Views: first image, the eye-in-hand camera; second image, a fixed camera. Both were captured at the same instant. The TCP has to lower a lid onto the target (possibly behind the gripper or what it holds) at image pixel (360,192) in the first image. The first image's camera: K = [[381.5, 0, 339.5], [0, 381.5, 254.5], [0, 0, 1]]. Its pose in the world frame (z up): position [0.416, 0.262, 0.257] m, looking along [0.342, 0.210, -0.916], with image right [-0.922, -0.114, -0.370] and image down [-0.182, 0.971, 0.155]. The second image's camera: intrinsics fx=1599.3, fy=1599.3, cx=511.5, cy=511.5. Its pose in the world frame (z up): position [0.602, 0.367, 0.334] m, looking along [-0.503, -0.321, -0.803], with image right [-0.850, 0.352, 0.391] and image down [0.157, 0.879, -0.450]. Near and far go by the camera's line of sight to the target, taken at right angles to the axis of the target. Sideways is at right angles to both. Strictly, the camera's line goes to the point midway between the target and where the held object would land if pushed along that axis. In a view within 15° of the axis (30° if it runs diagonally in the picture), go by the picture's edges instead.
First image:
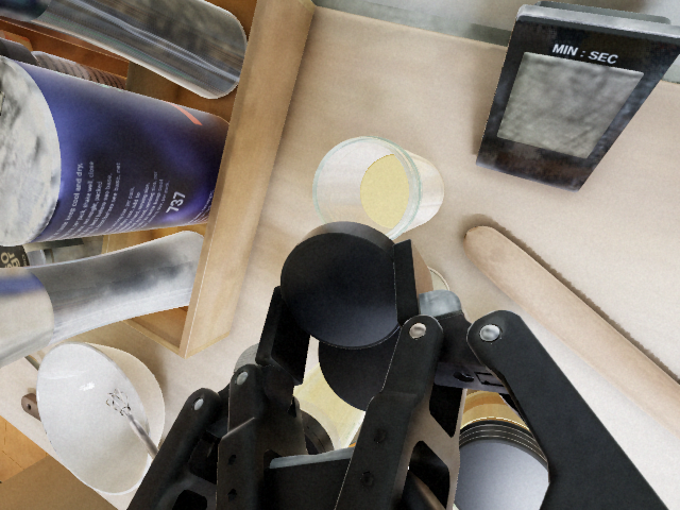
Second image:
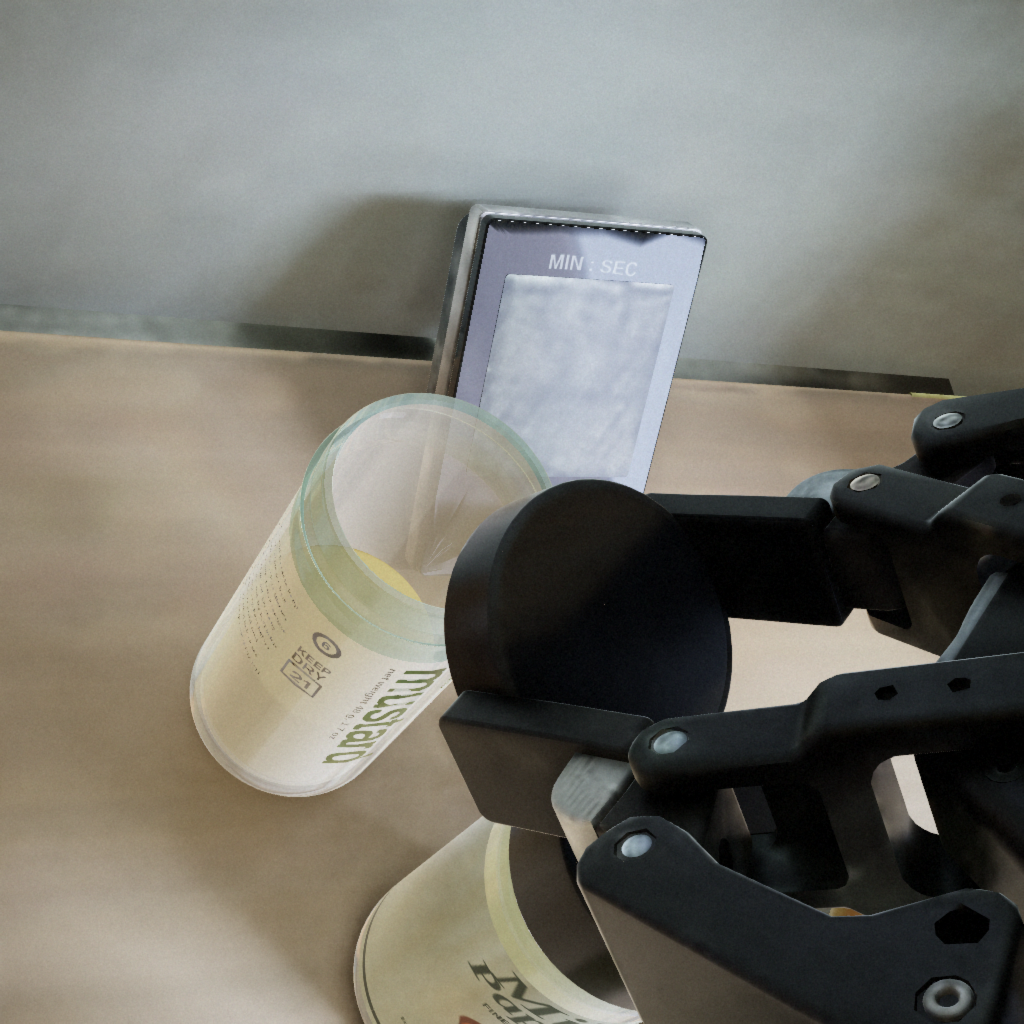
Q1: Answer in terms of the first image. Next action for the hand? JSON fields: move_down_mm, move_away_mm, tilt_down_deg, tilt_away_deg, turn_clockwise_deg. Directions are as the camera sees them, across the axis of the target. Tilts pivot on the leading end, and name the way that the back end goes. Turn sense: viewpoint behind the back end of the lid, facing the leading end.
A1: {"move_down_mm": -33.3, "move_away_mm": -11.3, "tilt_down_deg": -16, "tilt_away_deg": 1, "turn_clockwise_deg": 0}
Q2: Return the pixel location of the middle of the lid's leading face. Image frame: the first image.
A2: [349, 280]
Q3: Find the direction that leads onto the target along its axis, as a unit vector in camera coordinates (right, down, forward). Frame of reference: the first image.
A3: [0.37, -0.15, 0.92]
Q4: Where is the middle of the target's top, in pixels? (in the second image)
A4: [445, 501]
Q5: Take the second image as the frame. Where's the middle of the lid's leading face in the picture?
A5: [571, 643]
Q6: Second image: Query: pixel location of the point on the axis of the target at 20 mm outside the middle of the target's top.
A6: [488, 447]
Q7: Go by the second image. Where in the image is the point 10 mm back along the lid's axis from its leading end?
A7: [609, 632]
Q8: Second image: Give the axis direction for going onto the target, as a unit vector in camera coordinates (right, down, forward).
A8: [-0.39, 0.45, 0.80]
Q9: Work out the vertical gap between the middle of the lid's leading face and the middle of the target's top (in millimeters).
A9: 13.9 mm
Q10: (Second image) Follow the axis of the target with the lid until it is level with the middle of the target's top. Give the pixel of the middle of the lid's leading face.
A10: [537, 674]
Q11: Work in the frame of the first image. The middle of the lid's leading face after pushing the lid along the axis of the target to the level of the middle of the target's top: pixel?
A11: [360, 273]
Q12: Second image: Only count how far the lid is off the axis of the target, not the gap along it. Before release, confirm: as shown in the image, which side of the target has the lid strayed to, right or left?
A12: Right
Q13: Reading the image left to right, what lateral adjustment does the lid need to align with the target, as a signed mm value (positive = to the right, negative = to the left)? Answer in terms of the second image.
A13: -32.4 mm
